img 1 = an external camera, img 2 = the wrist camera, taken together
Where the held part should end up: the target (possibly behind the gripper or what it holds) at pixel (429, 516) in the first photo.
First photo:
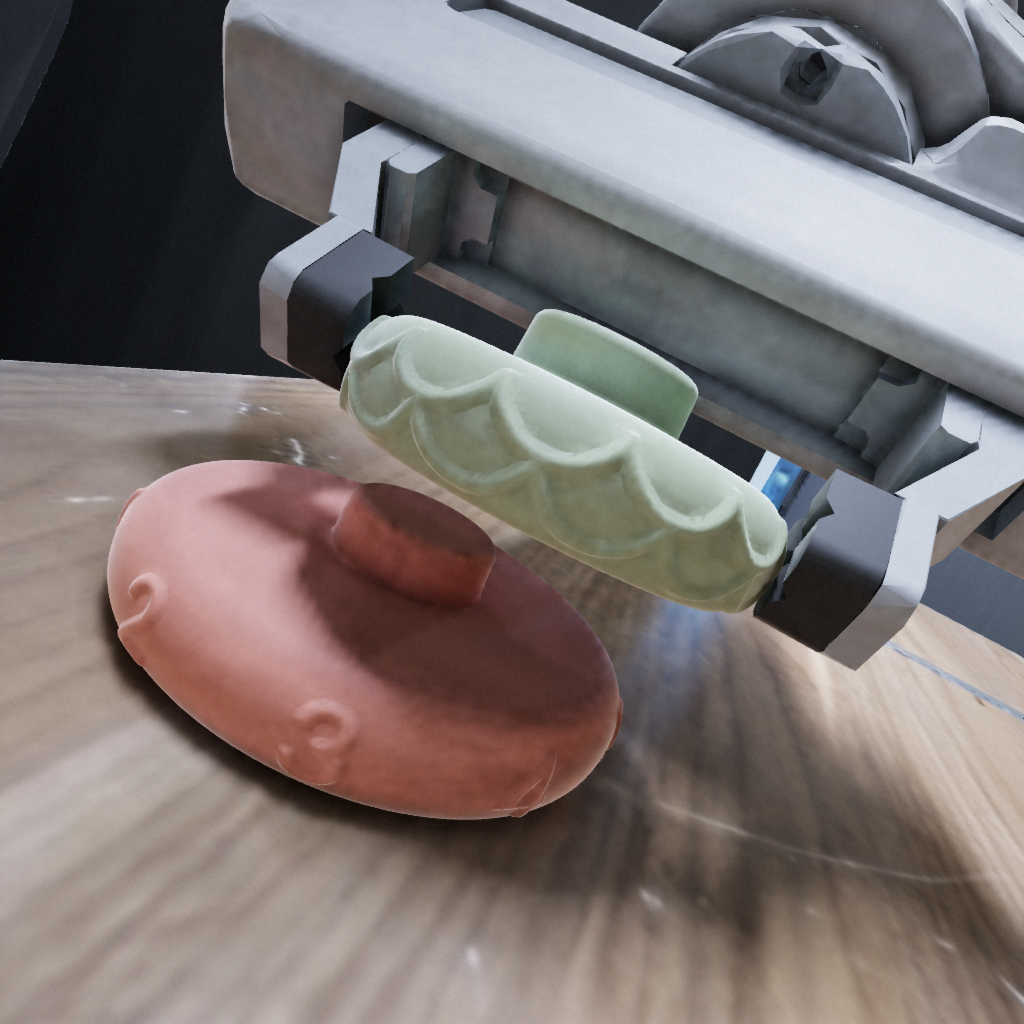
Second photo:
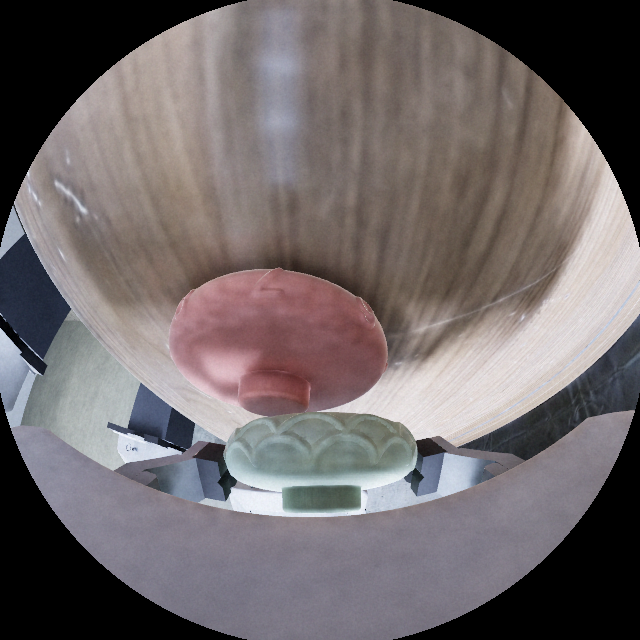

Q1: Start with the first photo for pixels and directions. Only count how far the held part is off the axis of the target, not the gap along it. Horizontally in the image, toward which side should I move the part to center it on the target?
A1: The left.
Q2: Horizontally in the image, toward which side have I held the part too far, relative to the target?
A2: The right.
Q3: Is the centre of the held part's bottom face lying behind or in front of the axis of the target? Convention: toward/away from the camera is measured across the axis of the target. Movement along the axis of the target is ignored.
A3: In front
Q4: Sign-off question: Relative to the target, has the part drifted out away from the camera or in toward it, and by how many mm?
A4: In toward the camera, 12.3 mm
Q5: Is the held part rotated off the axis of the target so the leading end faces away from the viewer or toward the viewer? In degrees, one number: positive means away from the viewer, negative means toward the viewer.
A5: -8
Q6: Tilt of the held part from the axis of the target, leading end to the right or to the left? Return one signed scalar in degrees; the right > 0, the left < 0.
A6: -1
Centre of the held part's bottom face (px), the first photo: (534, 514)
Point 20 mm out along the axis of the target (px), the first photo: (481, 407)
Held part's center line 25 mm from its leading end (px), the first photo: (614, 360)
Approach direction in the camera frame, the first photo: [-0.44, 0.87, 0.24]
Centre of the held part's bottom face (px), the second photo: (320, 443)
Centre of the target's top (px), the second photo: (272, 408)
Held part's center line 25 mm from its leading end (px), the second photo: (321, 508)
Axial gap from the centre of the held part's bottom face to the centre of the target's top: 11.1 mm
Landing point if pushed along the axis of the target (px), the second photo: (319, 415)
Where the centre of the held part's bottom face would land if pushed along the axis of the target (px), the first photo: (501, 578)
